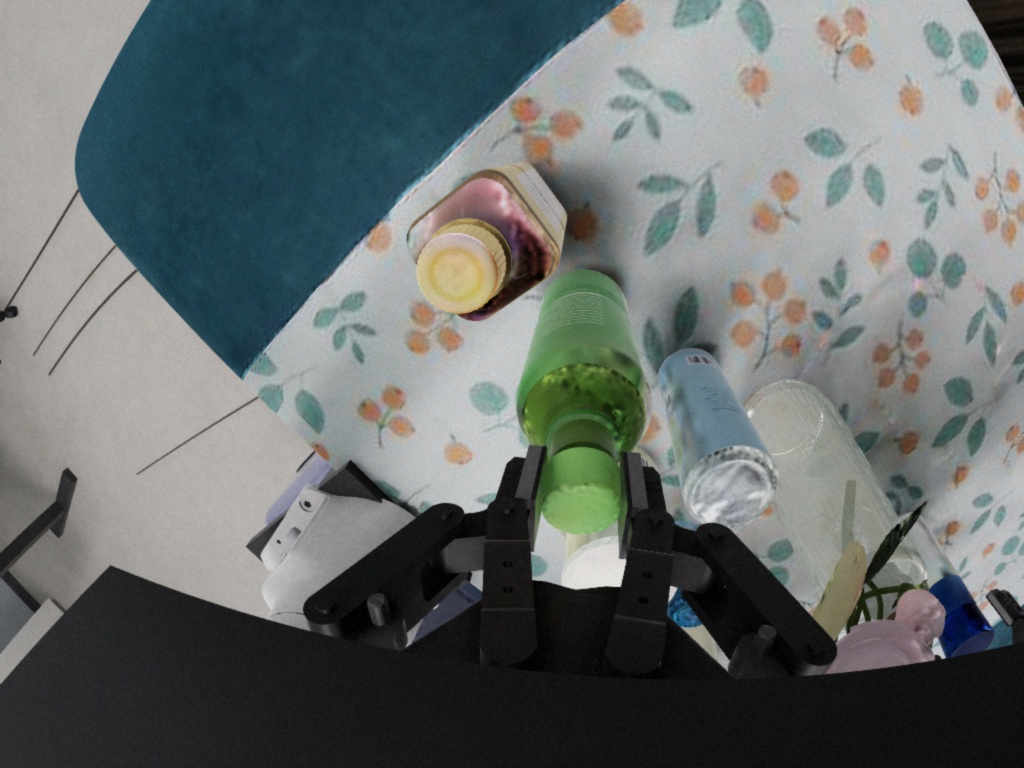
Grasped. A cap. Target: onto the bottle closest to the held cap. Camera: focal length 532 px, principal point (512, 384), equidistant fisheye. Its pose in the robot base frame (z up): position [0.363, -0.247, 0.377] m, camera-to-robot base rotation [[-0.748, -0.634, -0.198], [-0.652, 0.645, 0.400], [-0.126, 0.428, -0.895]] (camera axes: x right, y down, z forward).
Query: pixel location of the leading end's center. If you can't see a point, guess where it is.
(582, 475)
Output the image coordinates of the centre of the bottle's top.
(583, 470)
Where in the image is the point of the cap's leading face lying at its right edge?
(620, 476)
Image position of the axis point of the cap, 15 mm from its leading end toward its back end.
(581, 505)
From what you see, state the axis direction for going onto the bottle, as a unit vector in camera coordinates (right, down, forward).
[0.13, -0.43, 0.90]
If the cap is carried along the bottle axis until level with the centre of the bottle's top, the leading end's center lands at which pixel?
(582, 471)
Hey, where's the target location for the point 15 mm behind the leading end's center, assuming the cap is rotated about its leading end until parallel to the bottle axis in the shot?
(581, 499)
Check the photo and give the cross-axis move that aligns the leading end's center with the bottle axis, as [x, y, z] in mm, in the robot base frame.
[0.1, -0.6, 0.0]
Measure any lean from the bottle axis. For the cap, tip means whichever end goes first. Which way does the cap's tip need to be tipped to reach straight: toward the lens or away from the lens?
Away from the lens, by 10°.
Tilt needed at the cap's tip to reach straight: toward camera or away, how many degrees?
Away, 10°
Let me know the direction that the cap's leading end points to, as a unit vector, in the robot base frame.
[0.12, -0.12, -0.99]
